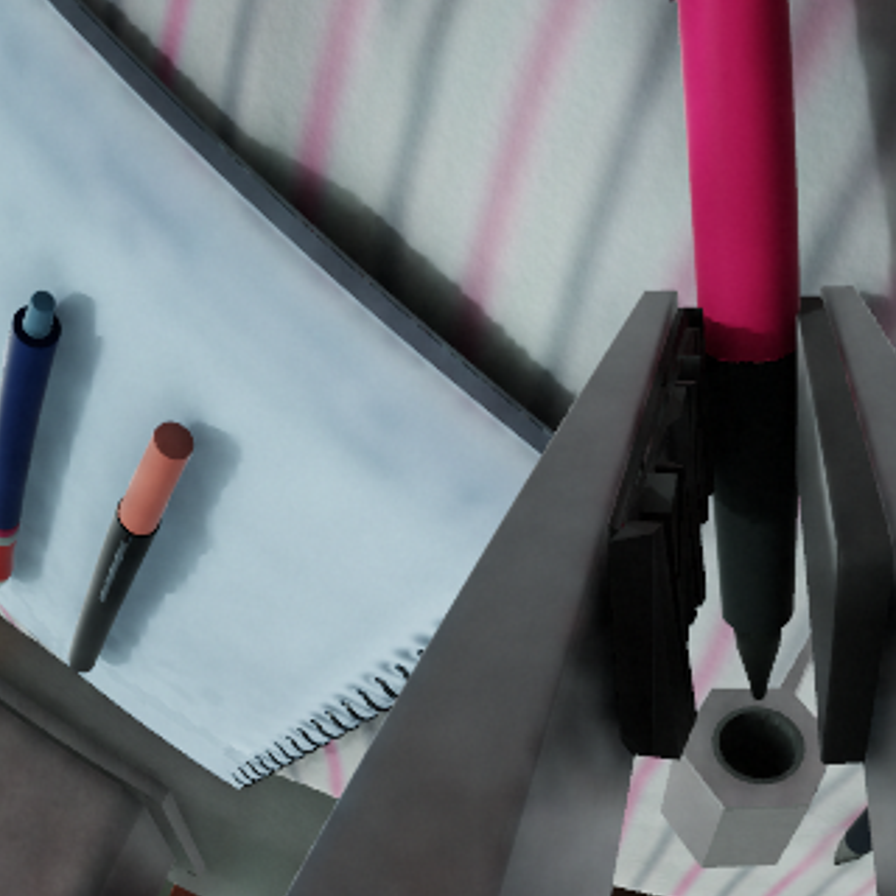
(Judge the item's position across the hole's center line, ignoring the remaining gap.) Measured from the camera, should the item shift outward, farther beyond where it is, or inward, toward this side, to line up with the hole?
Inward
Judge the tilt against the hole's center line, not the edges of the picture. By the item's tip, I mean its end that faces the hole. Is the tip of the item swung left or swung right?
It's swung right.
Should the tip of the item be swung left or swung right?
It should be swung left.
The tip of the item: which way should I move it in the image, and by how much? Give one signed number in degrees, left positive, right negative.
13°
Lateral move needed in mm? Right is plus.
2.3 mm
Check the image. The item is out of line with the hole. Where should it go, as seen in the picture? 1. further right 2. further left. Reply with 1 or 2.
1
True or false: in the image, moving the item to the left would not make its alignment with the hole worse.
False
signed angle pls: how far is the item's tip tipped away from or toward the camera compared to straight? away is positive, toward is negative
-5°
